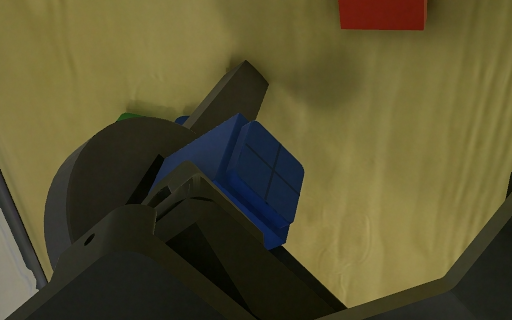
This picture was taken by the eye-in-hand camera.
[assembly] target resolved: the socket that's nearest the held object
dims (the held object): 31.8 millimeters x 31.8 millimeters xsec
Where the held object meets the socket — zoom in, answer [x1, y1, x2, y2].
[40, 60, 300, 320]
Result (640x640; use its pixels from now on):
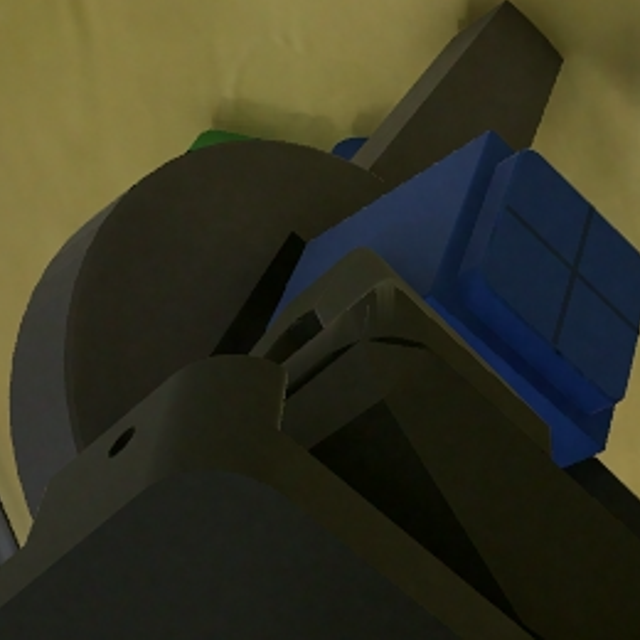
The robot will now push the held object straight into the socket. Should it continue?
Not yet. Swing the held object's rear end 5° closer to the camera, pivoting on its leading end. Twist it 4° clockwise, as seen from its rear end. Then guide it straight in.
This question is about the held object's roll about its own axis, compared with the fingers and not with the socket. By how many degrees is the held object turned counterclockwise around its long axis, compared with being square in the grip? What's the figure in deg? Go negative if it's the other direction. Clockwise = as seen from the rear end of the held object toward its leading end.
+1
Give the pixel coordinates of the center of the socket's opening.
x=330, y=396
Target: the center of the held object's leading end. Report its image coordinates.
x=352, y=387
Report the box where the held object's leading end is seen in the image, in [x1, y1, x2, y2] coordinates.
[230, 242, 455, 538]
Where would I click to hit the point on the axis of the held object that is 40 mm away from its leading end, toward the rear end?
x=555, y=281
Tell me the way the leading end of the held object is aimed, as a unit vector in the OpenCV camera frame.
[-0.72, 0.39, 0.58]
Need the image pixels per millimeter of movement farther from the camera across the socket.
5.3
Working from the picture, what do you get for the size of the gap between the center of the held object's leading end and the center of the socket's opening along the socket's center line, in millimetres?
5.6 mm
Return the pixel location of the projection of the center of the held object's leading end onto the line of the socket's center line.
x=353, y=385
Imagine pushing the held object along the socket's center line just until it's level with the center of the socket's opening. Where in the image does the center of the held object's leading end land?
x=329, y=398
